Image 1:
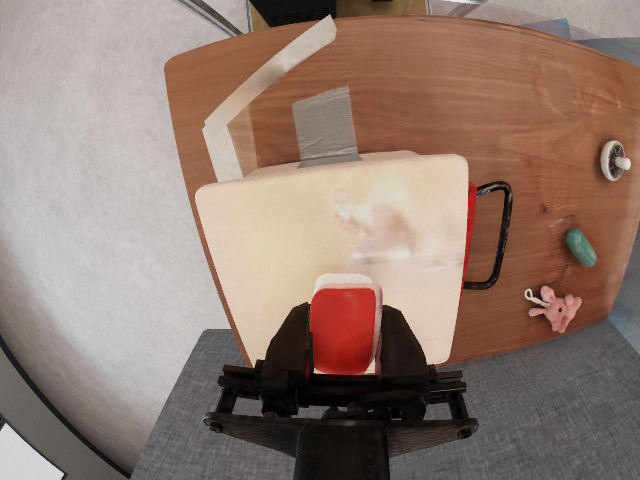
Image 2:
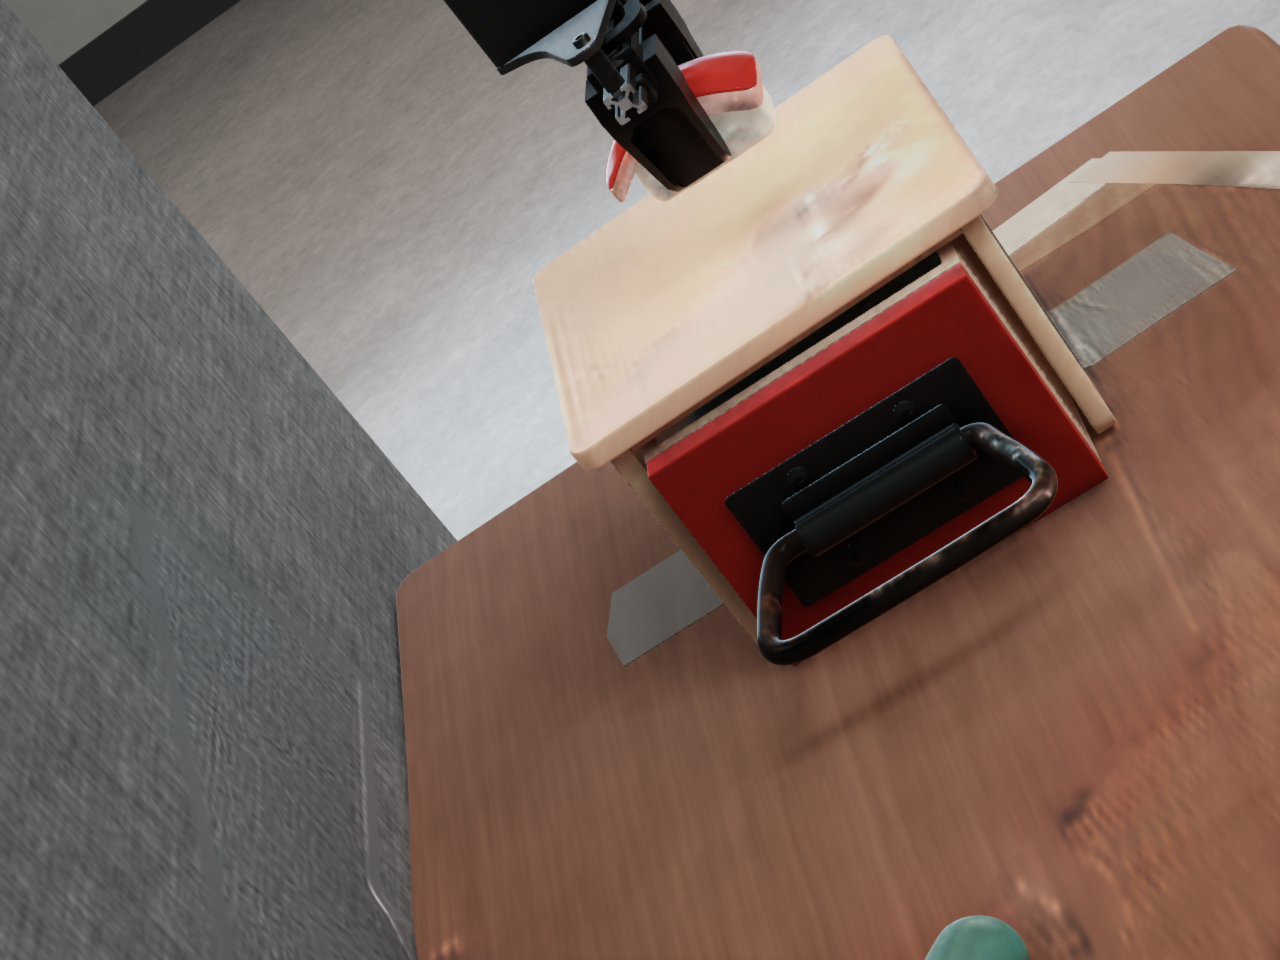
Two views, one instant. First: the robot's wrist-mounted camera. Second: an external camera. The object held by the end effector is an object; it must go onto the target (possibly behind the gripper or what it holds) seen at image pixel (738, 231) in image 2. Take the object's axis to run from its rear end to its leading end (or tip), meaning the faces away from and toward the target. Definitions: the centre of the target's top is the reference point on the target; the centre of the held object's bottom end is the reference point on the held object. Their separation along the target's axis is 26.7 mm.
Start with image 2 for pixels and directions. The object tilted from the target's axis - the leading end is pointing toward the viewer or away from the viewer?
Toward

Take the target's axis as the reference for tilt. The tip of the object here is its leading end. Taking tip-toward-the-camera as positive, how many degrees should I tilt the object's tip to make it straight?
-2 degrees

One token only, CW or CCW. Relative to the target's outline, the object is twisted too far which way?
CW

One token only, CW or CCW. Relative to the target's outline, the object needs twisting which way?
CCW

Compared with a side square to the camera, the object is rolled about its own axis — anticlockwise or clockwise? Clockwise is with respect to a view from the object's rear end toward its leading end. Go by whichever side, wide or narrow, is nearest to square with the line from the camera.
Clockwise

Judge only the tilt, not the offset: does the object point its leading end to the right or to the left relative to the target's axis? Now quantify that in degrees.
1° right

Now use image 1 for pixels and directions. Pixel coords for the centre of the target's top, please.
[343, 295]

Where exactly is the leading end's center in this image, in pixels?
[343, 310]

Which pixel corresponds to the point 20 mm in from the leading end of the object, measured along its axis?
[342, 337]

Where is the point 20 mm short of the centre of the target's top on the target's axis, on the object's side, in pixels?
[343, 316]

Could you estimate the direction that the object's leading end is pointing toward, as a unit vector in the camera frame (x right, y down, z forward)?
[0.08, -0.43, 0.90]

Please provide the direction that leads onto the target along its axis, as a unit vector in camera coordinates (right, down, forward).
[0.05, -0.41, 0.91]

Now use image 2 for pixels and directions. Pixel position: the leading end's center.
[717, 154]

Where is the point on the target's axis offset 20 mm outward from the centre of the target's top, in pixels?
[705, 185]

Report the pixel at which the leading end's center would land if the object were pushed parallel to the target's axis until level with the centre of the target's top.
[761, 216]

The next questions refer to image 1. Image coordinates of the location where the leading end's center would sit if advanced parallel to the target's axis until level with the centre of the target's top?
[342, 282]
